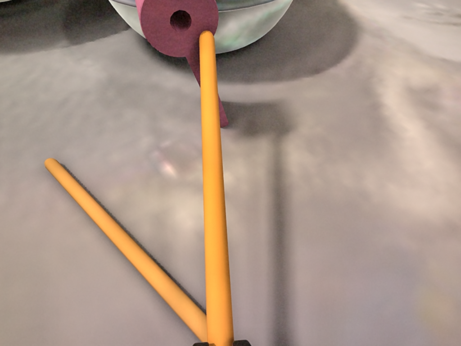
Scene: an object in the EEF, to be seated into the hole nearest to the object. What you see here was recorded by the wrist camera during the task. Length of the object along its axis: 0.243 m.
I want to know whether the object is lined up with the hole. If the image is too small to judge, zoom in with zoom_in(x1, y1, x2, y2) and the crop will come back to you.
zoom_in(140, 0, 250, 110)
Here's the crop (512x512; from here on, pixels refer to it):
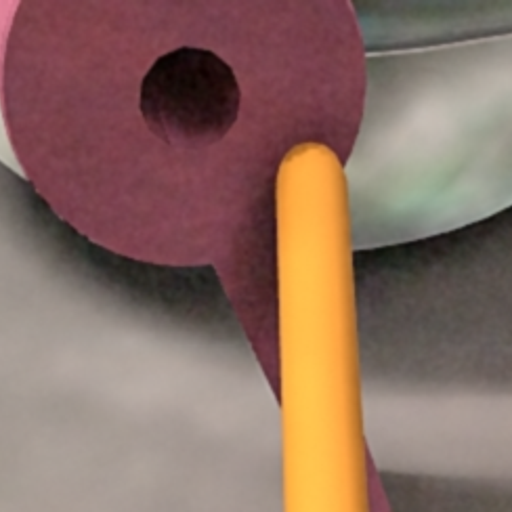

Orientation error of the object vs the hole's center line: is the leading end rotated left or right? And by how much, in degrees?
Right, 15 deg

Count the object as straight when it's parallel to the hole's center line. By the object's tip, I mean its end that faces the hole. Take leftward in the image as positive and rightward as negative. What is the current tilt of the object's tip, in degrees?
-15°

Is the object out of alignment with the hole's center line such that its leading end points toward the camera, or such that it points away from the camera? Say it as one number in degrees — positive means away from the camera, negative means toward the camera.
-9

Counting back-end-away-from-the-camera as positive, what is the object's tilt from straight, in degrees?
9 degrees

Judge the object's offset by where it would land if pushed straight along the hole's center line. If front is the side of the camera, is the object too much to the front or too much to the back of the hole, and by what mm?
Too much to the back, 9.4 mm.
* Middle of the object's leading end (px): (310, 165)
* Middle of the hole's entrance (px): (190, 99)
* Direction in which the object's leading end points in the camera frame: [-0.07, -0.92, 0.40]
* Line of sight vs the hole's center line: 27 deg
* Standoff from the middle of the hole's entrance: 1.7 mm
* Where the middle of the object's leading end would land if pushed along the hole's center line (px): (306, 156)
